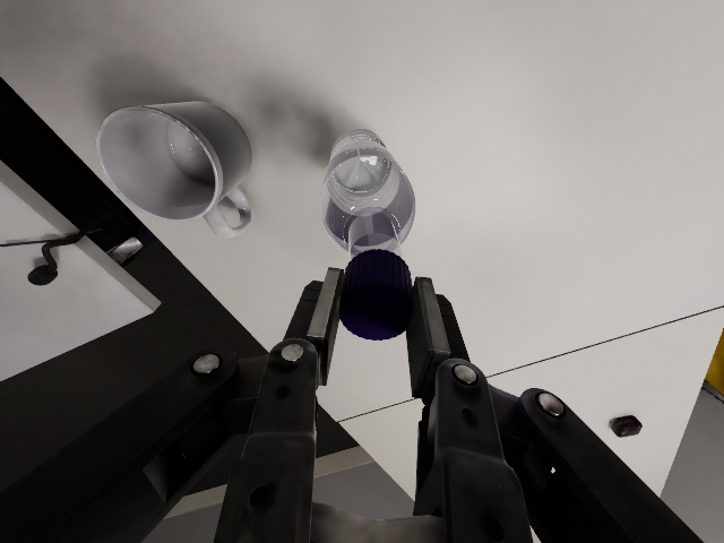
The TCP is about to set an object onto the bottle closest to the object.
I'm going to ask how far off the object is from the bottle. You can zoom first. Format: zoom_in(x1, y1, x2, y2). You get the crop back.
zoom_in(290, 180, 450, 340)
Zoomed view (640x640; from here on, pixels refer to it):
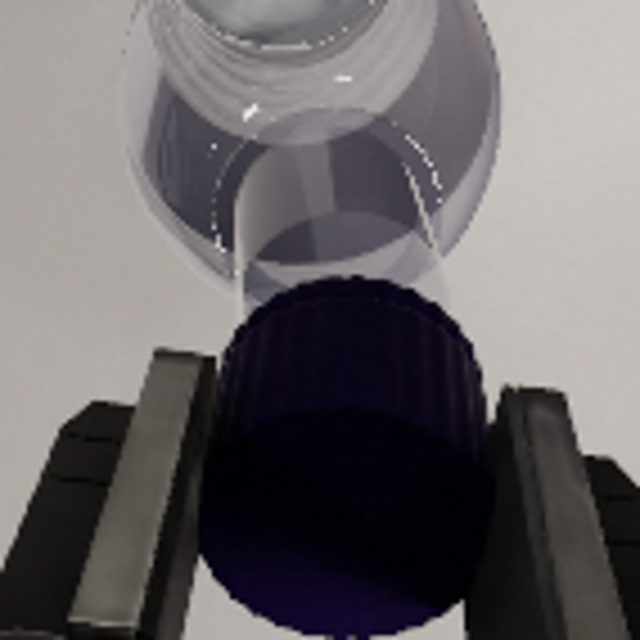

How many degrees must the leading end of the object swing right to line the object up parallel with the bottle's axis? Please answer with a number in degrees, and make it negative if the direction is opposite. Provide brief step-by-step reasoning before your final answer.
Leading end at (349, 388)
20 mm back along its center line: (345, 501)
If it were straight, that would be at (368, 502)
The difference has a component of 21.7 px left
At about 10.18 px/mm, that's 21.7 / 10.18 = 2.1 mm
Its tail end leans asin(2.1 / 20) = 6° that way, so its leading end points right
Answer: -6

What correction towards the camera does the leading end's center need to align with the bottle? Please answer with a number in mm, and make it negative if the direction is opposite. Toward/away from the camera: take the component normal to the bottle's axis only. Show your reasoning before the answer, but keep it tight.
Leading end at (349, 388), bottle at (328, 220)
Gap along the axis ≈ 30.8 mm
Pushed straight on, it lands at (329, 261)
Its miss has a component of 39.8 px away from the camera
Scale that way ≈ 6.63 px/mm
Offset = 39.8 / 6.63 = 6.0 mm
Answer: 6.0

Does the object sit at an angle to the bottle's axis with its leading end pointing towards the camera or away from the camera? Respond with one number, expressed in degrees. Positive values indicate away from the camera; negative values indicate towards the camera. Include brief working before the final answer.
Leading end at (349, 388)
20 mm back along its center line: (345, 501)
If it were straight, that would be at (368, 502)
The difference has a component of 4.3 px towards the camera
At about 7.8 px/mm, that's 4.3 / 7.8 = 0.6 mm
Its tail end leans asin(0.6 / 20) = 2° that way, so its leading end points away from the camera
Answer: 2

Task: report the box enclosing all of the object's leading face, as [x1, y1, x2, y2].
[218, 271, 482, 491]

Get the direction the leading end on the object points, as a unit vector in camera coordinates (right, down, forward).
[0.07, -0.54, 0.84]

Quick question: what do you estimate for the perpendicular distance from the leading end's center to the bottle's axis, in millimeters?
6.1
